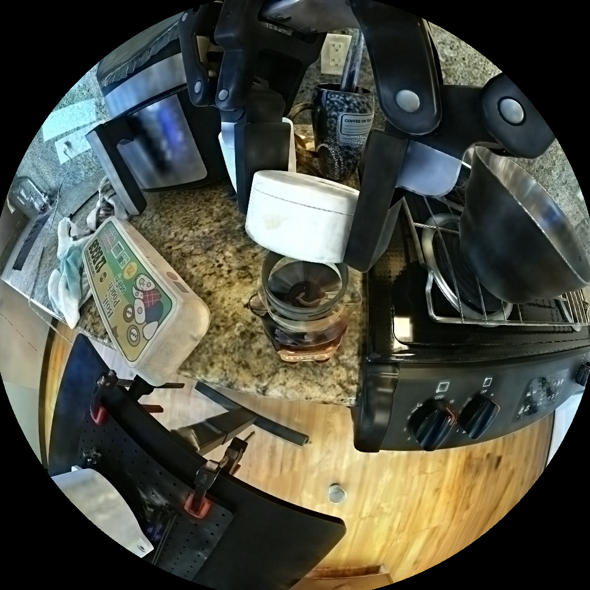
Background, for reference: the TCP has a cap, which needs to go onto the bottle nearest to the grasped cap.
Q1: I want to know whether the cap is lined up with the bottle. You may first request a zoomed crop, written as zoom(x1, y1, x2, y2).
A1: zoom(200, 150, 430, 380)
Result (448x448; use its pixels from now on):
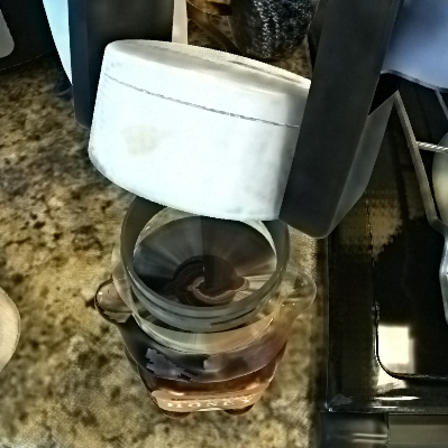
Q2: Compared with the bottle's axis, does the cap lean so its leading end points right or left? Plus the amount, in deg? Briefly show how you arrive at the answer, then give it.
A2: Leading end at (201, 162)
10 mm back along its center line: (214, 111)
If it were straight, that would be at (200, 123)
The difference has a component of 14.3 px right
At about 6.0 px/mm, that's 14.3 / 6.0 = 2.4 mm
Its upper end leans asin(2.4 / 10) = 14° that way, so its leading end points left
Answer: left, 14 degrees
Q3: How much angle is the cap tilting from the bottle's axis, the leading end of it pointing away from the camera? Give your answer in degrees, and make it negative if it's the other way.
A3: -28
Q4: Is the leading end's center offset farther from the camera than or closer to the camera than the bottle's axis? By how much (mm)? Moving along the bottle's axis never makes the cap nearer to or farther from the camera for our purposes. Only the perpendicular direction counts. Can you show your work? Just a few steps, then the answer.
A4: Leading end at (201, 162), bottle at (204, 231)
Gap along the axis ≈ 11.0 mm
Pushed straight on, it lands at (202, 197)
Its miss has a component of 33.5 px farther from the camera
Scale that way ≈ 4.18 px/mm
Offset = 33.5 / 4.18 = 8.0 mm
Answer: farther, 8.0 mm
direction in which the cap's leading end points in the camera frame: [-0.20, 0.77, 0.61]
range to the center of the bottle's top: 8.0 cm
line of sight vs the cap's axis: 69 degrees
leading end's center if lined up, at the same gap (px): (204, 198)
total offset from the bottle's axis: 8.0 mm
